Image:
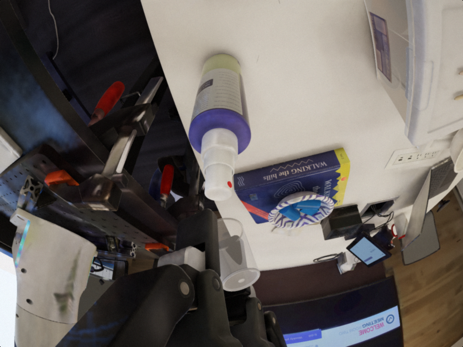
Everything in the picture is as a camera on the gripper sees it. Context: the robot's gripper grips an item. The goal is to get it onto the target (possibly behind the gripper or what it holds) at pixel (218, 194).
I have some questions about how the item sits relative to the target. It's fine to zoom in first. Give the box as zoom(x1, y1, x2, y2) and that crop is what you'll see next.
zoom(120, 110, 300, 290)
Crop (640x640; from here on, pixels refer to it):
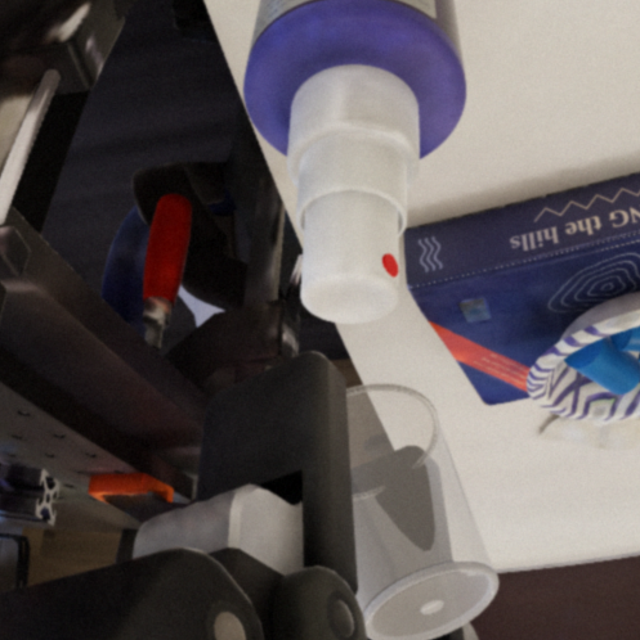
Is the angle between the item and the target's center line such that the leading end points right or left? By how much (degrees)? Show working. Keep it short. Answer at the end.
Leading end at (361, 444)
30 mm back along its center line: (428, 600)
If it were straight, that would be at (362, 634)
The difference has a component of 62.3 px right
At about 7.36 px/mm, that's 62.3 / 7.36 = 8.5 mm
Its tail end leans asin(8.5 / 30) = 16° that way, so its leading end points left
Answer: left, 16°
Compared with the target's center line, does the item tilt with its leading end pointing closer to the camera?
no
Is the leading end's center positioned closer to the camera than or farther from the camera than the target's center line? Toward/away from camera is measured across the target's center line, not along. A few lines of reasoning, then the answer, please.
Leading end at (361, 444), target at (349, 301)
Gap along the axis ≈ 27.4 mm
Pushed straight on, it lands at (361, 296)
Its miss has a component of 5.3 px closer to the camera
Scale that way ≈ 2.91 px/mm
Offset = 5.3 / 2.91 = 1.8 mm
Answer: closer
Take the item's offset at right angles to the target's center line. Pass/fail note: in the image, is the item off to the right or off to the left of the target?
Off to the right
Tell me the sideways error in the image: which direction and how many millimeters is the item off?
Right, 2.1 mm
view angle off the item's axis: 49°
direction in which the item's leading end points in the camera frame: [-0.32, -0.47, 0.82]
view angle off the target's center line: 59°
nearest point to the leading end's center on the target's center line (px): (348, 448)
